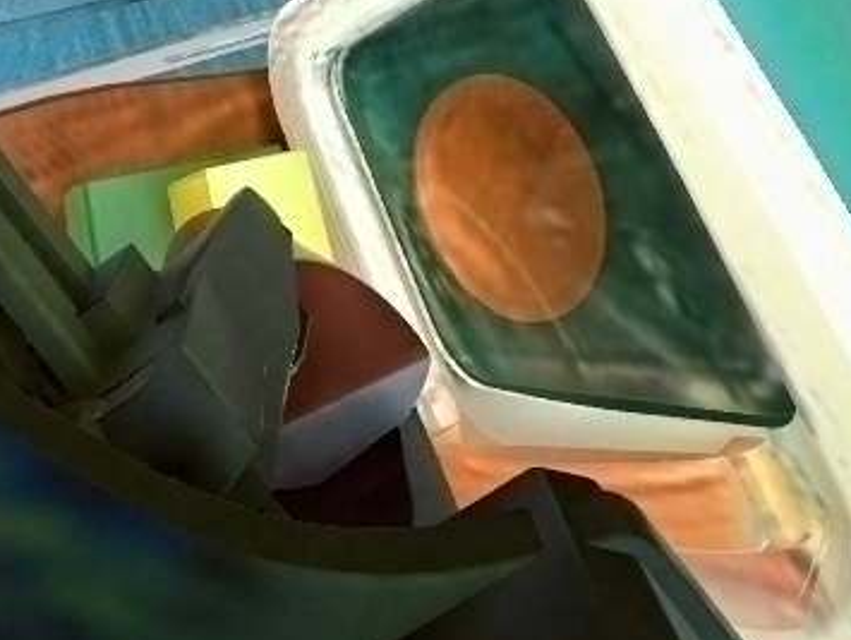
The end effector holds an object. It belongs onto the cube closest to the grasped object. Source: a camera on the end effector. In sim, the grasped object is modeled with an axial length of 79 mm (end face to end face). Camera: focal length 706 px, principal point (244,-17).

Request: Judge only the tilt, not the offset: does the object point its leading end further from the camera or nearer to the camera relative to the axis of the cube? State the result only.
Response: Further
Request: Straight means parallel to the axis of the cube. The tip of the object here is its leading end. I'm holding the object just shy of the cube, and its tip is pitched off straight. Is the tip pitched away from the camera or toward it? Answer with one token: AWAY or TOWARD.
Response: AWAY
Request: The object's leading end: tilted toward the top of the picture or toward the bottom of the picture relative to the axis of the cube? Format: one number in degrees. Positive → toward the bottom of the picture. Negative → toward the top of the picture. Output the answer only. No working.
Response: -10
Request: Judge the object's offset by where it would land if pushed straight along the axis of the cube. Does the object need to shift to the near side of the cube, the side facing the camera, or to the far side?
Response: far
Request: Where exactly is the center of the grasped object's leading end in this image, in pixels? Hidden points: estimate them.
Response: (222,269)
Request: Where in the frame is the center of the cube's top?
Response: (271,218)
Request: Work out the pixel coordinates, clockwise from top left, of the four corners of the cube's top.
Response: (203,168), (306,146), (337,267), (231,300)
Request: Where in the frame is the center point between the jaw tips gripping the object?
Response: (280,343)
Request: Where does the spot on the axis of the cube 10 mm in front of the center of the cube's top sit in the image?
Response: (290,214)
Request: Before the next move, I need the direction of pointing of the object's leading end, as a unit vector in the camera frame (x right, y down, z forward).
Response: [-0.20, 0.19, 0.96]
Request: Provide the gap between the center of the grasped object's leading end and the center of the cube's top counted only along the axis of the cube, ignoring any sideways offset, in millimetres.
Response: 4.6
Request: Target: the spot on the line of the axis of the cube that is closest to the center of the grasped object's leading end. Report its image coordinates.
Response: (279,216)
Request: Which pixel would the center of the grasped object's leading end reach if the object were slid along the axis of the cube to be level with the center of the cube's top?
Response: (215,270)
